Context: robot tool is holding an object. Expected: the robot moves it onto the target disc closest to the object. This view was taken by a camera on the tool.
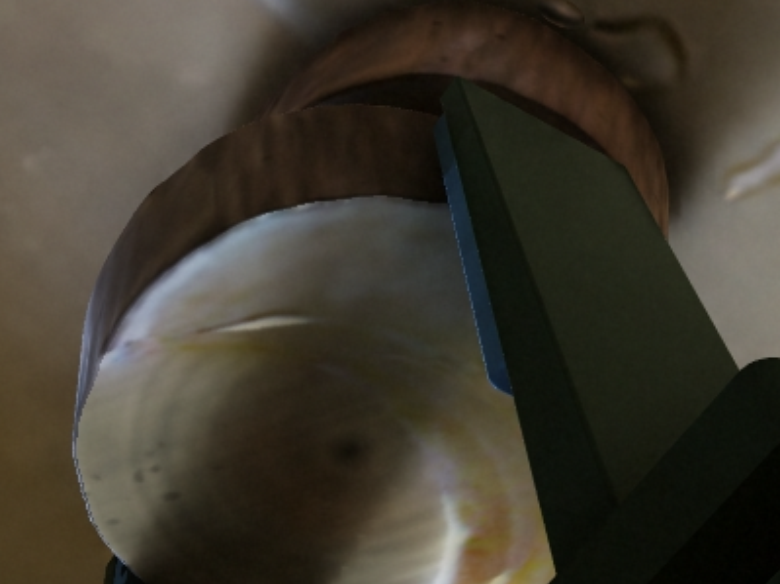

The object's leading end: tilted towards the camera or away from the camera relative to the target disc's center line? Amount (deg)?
Away, 5 deg
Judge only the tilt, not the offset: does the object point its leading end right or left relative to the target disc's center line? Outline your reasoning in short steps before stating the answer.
Leading end at (364, 346)
10 mm back along its center line: (367, 399)
If it were straight, that would be at (346, 400)
The difference has a component of 20.5 px right
At about 8.12 px/mm, that's 20.5 / 8.12 = 2.5 mm
Its rear end leans asin(2.5 / 10) = 14° that way, so its leading end points left
=> Left
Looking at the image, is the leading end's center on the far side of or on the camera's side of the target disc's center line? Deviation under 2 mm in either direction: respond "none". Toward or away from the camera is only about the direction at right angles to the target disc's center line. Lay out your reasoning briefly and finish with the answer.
Leading end at (364, 346), target disc at (402, 281)
Gap along the axis ≈ 10.8 mm
Pushed straight on, it lands at (382, 293)
Its miss has a component of 17.8 px away from the camera
Scale that way ≈ 5.59 px/mm
Offset = 17.8 / 5.59 = 3.2 mm
=> Far side
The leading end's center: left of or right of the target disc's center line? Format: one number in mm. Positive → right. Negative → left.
-2.0
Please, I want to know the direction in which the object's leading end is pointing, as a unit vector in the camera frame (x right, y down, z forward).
[-0.04, -0.50, 0.86]
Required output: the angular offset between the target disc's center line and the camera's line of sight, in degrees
41 deg
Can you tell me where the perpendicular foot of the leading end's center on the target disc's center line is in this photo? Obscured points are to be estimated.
(385, 334)
